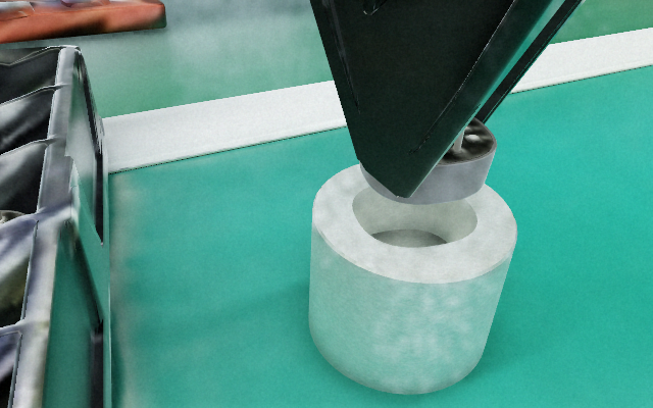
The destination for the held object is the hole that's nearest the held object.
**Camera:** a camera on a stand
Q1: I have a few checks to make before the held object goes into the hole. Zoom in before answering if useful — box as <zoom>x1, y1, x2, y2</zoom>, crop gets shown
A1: <zoom>240, 60, 480, 300</zoom>
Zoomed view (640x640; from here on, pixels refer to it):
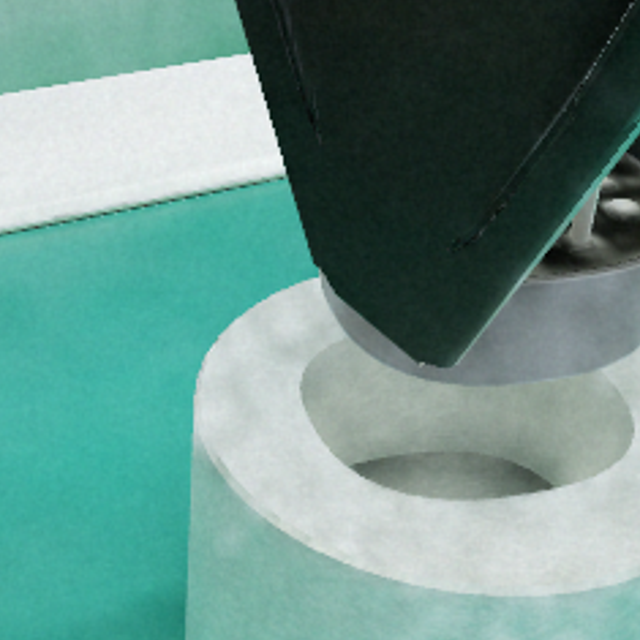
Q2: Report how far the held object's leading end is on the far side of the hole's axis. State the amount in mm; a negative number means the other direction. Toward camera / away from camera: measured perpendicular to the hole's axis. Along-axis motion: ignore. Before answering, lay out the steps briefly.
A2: Bottom at [483, 304], hole at [465, 402]
Gap along the axis ≈ 11.6 mm
Pushed straight in, it lands at [464, 417]
Its miss has a component of 15.2 px closer to the camera
Scale that way ≈ 6.77 px/mm
Offset = 15.2 / 6.77 = 2.2 mm
So: -2.2
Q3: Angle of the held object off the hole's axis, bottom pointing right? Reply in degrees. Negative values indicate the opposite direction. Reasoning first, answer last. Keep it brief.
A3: Bottom at [483, 304]
10 mm back along its center line: [502, 197]
If it were straight, that would be at [500, 196]
The difference has a component of 1.4 px right
At about 13.0 px/mm, that's 1.4 / 13.0 = 0.1 mm
Its upper end leans asin(0.1 / 10) = 1° that way, so its bottom points left
So: -1
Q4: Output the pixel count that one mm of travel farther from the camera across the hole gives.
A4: 6.7
